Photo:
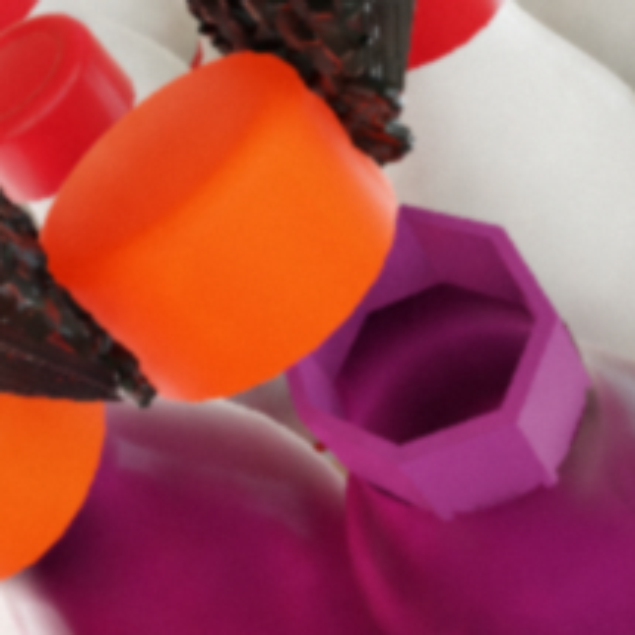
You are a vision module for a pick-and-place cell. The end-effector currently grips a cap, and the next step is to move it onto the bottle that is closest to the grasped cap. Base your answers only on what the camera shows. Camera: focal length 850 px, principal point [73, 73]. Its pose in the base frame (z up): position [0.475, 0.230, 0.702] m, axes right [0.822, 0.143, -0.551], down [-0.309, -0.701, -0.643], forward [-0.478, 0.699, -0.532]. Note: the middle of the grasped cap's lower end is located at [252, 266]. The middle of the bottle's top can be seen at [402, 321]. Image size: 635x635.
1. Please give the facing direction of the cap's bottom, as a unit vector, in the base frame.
[0.19, -0.25, -0.95]
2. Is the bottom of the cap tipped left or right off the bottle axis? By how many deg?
right, 2.3 degrees
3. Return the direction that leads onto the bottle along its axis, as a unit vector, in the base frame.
[0.00, 0.00, -1.00]
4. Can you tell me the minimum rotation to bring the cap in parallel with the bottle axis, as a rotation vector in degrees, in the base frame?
[15, 11, 0]
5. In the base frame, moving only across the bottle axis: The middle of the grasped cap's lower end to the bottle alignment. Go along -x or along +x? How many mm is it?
+x, 11 mm
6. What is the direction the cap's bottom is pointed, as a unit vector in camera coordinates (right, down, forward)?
[0.64, 0.73, 0.24]
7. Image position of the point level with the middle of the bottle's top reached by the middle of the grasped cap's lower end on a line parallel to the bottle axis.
[279, 298]
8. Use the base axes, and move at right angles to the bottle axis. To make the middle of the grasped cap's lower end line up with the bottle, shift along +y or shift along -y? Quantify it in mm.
-y, 5 mm
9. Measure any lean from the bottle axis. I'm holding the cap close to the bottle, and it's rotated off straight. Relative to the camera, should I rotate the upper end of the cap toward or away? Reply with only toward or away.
toward
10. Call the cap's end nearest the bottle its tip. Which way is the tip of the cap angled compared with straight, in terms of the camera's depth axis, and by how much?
Toward the camera, 18.3°
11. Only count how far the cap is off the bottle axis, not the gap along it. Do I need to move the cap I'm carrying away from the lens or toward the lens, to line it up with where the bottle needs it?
I need to move it toward the lens.
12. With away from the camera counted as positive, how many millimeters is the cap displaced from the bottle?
10 mm
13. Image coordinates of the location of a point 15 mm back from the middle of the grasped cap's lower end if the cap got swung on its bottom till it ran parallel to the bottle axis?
[175, 174]
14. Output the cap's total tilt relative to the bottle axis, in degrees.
18.5 degrees
